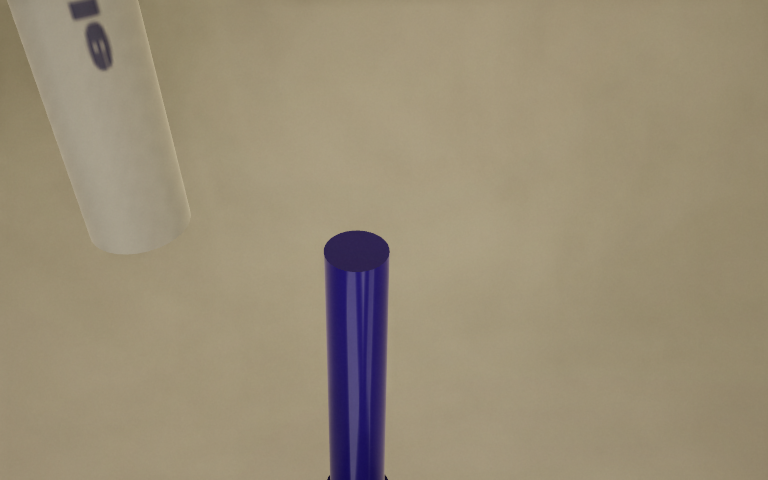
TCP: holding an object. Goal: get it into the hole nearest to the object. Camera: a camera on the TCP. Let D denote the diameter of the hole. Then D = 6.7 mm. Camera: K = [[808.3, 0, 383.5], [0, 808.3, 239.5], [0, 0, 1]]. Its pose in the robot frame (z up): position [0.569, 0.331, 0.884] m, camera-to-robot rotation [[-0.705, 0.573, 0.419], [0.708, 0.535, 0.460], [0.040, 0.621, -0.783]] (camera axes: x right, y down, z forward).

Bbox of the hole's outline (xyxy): [98, 199, 182, 249]
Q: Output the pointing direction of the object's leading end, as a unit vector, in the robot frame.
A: [-0.72, -0.69, 0.00]
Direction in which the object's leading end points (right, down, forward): [0.02, -0.78, -0.62]
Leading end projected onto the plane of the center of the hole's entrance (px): (350, 186)
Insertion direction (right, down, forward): [-0.05, -0.79, -0.62]
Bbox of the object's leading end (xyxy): [323, 230, 389, 272]
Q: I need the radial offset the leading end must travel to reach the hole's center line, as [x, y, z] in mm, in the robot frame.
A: [12.8, -11.7, 3.3]
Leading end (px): (356, 250)
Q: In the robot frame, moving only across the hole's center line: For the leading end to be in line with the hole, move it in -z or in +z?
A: +z
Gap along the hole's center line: 7 mm
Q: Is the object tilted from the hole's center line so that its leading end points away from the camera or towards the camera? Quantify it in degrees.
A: 1° towards
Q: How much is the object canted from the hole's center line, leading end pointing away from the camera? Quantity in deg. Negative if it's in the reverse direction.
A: -1
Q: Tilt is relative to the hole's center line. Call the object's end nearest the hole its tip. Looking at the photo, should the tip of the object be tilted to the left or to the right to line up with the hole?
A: To the left.
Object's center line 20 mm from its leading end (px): (357, 396)
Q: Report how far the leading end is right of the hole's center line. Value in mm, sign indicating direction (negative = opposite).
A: 18
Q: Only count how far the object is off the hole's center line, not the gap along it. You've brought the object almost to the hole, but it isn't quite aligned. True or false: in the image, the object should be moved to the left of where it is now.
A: True
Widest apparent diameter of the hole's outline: 86 px
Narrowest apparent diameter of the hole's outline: 46 px
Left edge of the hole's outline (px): (98, 230)
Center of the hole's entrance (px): (140, 222)
